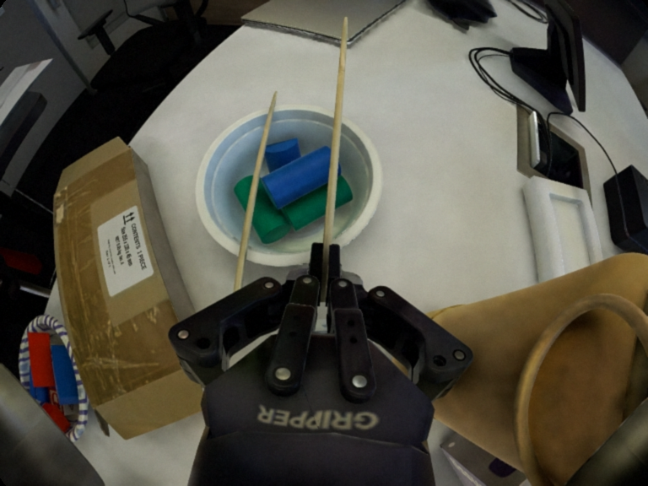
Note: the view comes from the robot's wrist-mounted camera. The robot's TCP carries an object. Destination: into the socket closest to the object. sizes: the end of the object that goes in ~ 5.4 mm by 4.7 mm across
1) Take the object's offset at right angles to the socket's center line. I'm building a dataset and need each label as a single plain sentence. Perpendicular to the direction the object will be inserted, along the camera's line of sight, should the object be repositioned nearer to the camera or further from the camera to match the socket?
It should be repositioned further from the camera.

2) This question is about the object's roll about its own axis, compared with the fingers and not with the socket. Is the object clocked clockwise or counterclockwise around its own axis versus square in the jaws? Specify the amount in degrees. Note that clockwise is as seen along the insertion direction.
Can't tell exactly from this view: probably between 5.0° counterclockwise and 60.0° counterclockwise. A closer look or another angle would help.

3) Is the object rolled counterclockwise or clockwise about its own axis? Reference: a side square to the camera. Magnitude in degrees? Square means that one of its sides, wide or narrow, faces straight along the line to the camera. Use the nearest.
Unclear from this view: probably between 23.0° clockwise and 33.0° counterclockwise. I'd look again from closer, or from another side.

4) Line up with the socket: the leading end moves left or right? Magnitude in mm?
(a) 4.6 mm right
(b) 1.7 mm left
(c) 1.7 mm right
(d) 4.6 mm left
a

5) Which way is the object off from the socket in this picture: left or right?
left

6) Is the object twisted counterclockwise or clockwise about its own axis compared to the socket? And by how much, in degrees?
Can't tell exactly from this view: somewhere between 27.0° clockwise and 28.0° counterclockwise. A closer look or another angle would help.
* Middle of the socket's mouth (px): (327,325)
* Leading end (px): (322,301)
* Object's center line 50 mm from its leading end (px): (329,222)
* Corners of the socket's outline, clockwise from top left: (320,324), (329,324), (333,327), (324,327)
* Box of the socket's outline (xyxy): [320, 324, 333, 327]
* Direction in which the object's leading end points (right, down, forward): [-0.08, 1.00, 0.01]
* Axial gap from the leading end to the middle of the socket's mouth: 18.4 mm
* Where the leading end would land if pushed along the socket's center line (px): (319,328)
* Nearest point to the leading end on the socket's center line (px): (329,299)
